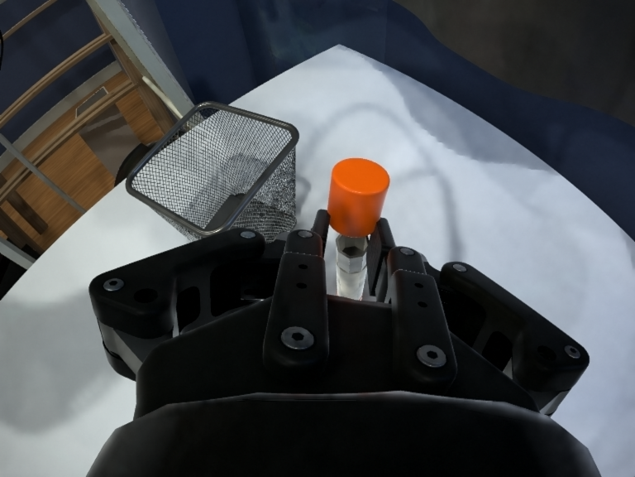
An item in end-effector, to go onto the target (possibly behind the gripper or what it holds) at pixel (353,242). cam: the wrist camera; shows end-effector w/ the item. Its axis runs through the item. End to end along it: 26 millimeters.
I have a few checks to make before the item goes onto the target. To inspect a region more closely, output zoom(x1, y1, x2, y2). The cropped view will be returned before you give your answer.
zoom(270, 160, 430, 320)
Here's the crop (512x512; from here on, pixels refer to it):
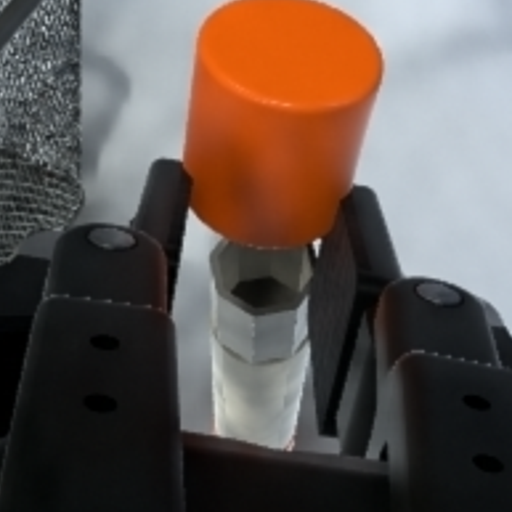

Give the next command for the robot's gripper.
Swing the item's back end 7 degrees to the left and 14 degrees nearer to the camera, pivoting on its bottom. Move the item 1.6 mm further from the camera. Then guide it straight on.
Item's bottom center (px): (263, 189)
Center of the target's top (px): (265, 265)
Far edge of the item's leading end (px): (262, 133)
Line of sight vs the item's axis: 46 degrees
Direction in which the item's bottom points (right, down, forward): [-0.06, 0.66, 0.75]
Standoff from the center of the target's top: 27.4 mm
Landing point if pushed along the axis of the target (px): (261, 273)
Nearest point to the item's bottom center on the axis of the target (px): (268, 180)
